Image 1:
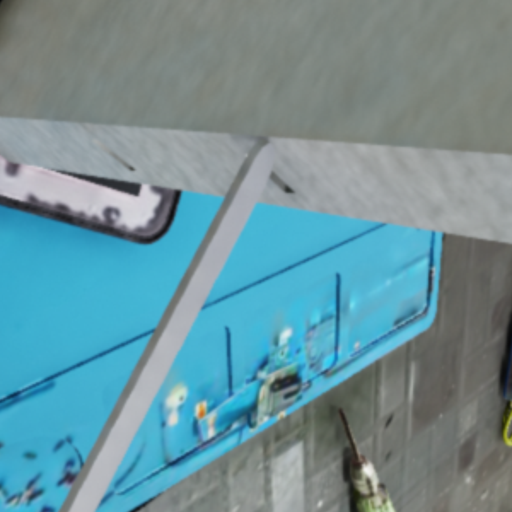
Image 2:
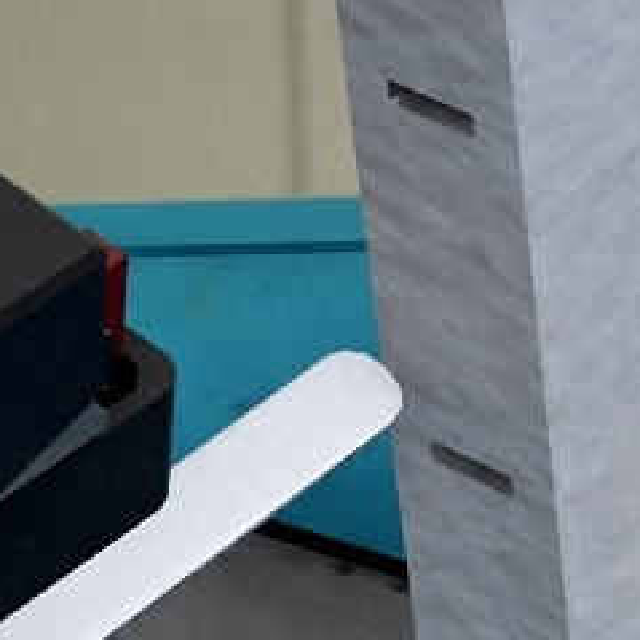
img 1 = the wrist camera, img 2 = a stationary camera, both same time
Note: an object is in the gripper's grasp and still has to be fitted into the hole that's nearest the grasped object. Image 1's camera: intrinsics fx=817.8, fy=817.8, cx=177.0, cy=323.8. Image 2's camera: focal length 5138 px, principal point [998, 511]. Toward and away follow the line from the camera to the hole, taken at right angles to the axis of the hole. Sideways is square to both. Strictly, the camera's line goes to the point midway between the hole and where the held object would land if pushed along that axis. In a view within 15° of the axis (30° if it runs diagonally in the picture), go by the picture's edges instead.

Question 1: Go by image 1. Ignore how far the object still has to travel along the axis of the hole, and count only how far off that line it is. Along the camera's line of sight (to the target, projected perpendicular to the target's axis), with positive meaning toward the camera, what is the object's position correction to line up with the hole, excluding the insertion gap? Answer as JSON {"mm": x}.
{"mm": -9}
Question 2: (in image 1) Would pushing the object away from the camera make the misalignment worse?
No
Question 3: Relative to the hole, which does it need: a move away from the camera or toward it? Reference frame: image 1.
away
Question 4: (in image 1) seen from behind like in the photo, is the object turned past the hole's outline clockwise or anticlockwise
clockwise
